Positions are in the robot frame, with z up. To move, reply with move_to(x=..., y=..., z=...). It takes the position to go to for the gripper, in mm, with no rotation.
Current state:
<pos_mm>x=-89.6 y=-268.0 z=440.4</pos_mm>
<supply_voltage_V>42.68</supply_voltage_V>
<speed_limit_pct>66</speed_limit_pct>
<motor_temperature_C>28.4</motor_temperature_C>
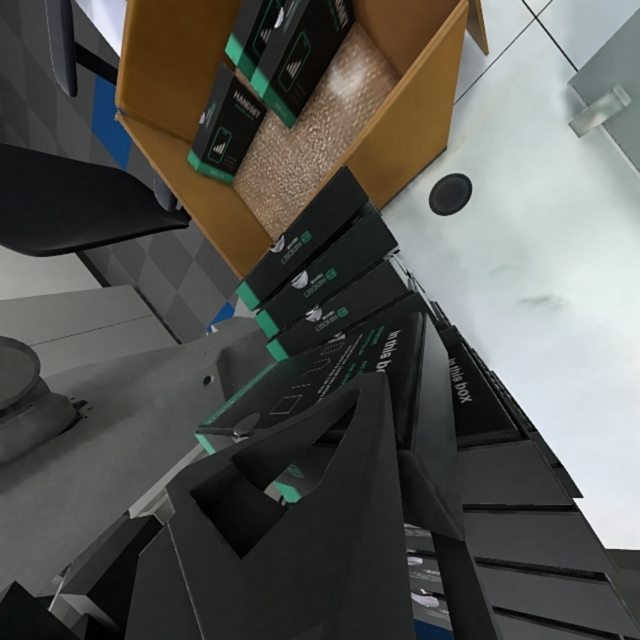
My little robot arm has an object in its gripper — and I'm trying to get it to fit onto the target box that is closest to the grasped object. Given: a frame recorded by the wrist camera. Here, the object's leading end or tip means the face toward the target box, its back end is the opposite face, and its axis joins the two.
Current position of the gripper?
x=-89.6 y=-268.0 z=440.4
